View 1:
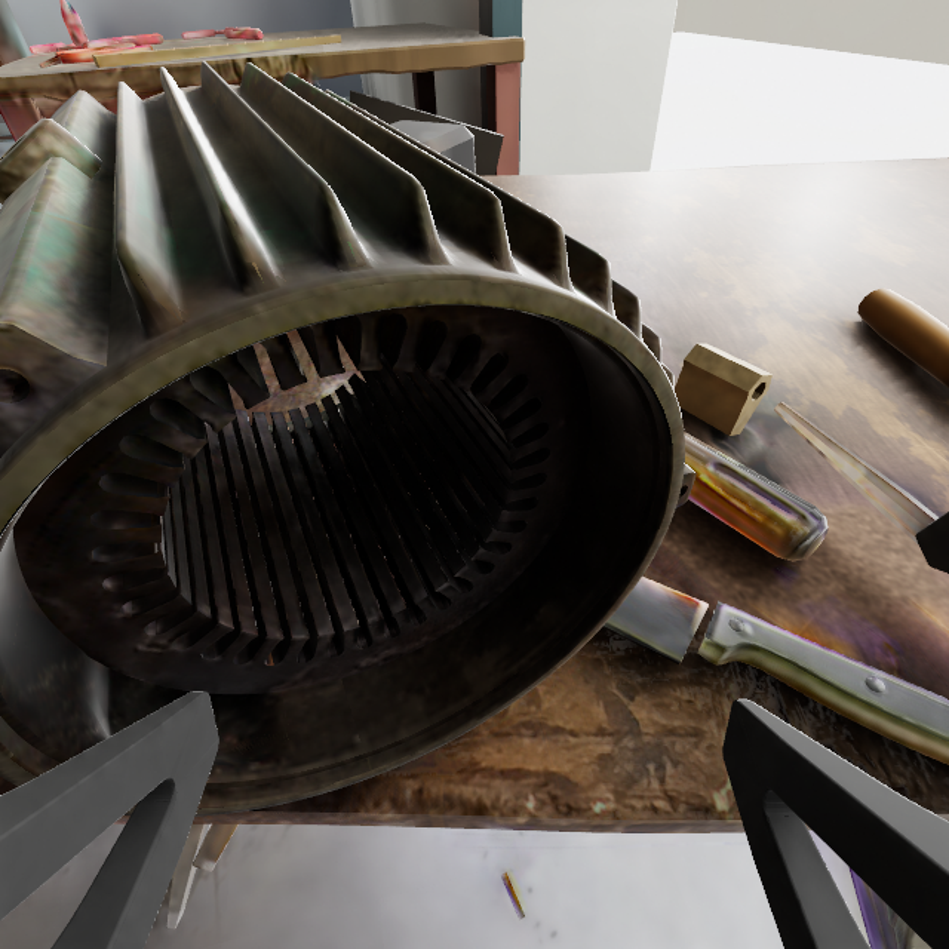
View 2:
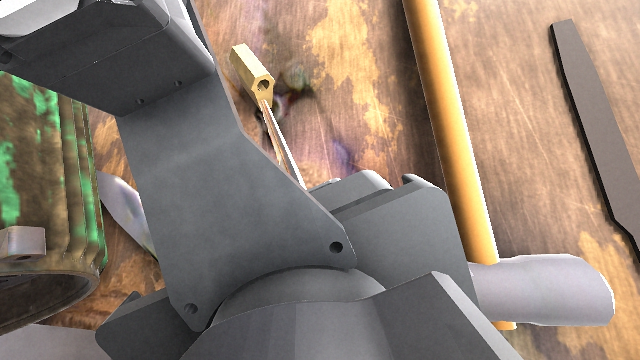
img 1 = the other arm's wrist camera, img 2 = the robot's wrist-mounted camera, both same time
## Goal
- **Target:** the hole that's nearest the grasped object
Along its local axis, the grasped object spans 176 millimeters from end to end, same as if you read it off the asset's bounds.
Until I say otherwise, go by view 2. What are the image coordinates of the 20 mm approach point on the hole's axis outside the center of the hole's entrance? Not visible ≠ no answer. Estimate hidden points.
(275, 100)
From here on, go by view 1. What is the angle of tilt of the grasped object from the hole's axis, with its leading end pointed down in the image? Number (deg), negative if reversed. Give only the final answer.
-11
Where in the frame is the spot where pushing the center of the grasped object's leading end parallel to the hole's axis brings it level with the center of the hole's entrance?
(750, 392)
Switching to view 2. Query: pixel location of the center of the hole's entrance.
(263, 85)
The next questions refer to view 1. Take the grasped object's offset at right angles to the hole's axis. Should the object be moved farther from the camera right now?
Yes
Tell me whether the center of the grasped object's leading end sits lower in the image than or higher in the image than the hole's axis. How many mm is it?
Lower, 2.2 mm
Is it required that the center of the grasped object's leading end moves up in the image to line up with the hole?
Yes
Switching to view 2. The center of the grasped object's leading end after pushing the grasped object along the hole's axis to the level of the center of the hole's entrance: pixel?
(253, 88)
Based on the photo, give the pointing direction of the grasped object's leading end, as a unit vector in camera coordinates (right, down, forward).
[-0.38, -0.89, 0.26]
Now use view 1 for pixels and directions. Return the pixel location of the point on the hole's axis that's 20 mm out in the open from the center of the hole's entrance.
(792, 408)
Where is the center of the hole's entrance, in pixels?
(758, 391)
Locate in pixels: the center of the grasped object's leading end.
(779, 406)
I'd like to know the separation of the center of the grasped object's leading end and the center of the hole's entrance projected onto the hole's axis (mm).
16.9 mm
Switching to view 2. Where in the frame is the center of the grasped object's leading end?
(262, 102)
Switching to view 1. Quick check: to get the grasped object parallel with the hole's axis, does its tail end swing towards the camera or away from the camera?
Away
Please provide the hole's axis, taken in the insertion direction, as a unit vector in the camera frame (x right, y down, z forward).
[-0.56, -0.54, 0.63]
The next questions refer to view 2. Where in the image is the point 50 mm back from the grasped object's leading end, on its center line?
(283, 155)
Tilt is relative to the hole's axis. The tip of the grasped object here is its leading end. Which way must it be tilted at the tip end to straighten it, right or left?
left
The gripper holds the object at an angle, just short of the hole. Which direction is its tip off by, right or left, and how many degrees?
Right, 13 degrees
